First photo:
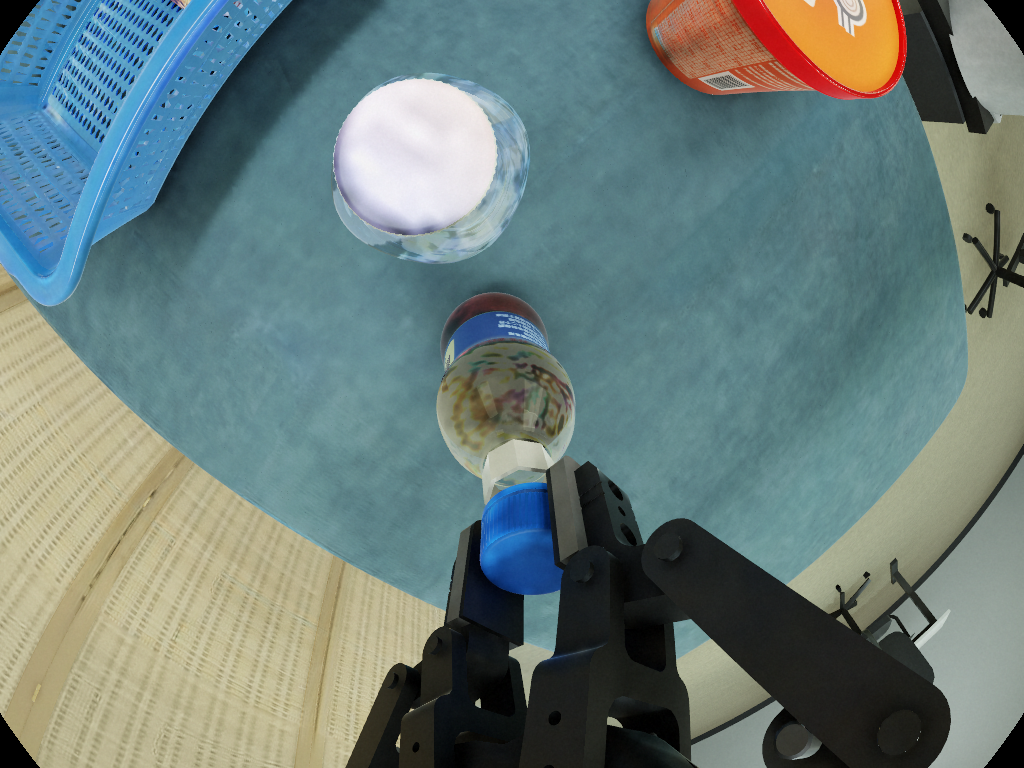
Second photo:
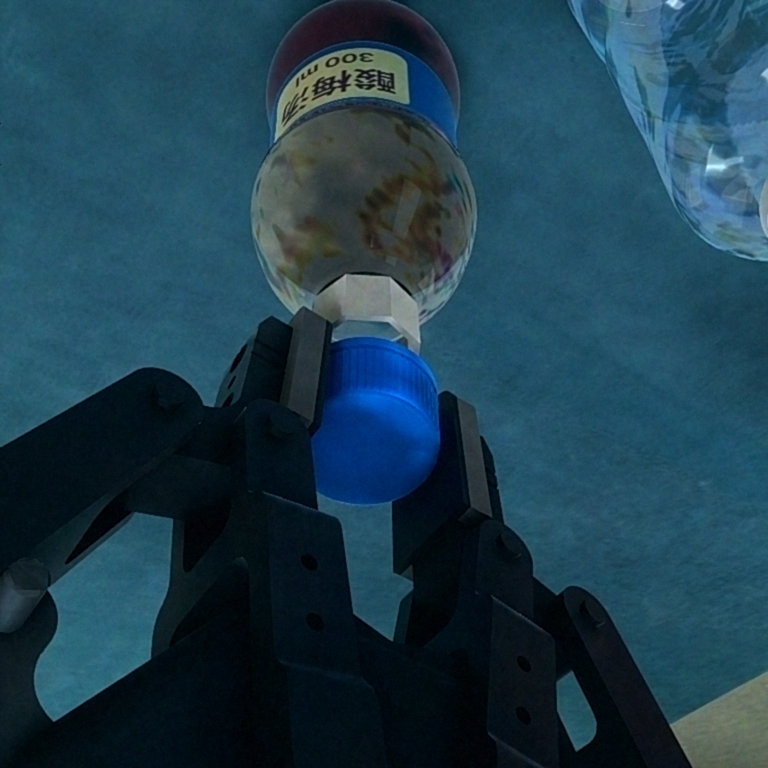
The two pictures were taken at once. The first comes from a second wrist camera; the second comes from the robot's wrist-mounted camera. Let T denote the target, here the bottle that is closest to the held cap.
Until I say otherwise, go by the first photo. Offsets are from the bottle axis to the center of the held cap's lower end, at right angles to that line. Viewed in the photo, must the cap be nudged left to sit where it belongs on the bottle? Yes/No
Yes

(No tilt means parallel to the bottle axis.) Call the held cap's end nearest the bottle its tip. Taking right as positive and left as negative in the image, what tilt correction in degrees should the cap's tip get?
-6°

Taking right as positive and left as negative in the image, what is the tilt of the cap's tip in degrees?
6°

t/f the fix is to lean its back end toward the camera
false
